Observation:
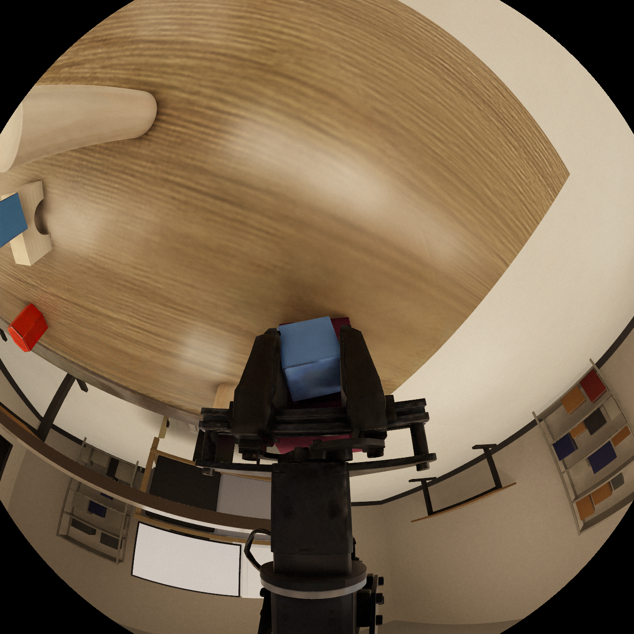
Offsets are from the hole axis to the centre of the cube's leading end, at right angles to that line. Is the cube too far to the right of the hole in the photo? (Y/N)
N
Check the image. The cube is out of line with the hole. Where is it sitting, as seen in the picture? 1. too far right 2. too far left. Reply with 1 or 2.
2
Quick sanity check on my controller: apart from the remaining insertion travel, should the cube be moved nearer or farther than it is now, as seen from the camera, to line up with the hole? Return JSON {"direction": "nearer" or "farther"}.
{"direction": "nearer"}
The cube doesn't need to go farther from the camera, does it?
No, it doesn't.
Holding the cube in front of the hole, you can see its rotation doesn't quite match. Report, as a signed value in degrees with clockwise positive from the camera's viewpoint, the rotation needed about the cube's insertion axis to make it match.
+9 degrees
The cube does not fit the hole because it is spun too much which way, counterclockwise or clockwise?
counterclockwise
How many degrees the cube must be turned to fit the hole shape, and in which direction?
9° clockwise
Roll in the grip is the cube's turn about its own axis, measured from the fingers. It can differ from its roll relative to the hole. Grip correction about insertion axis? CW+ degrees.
+11°
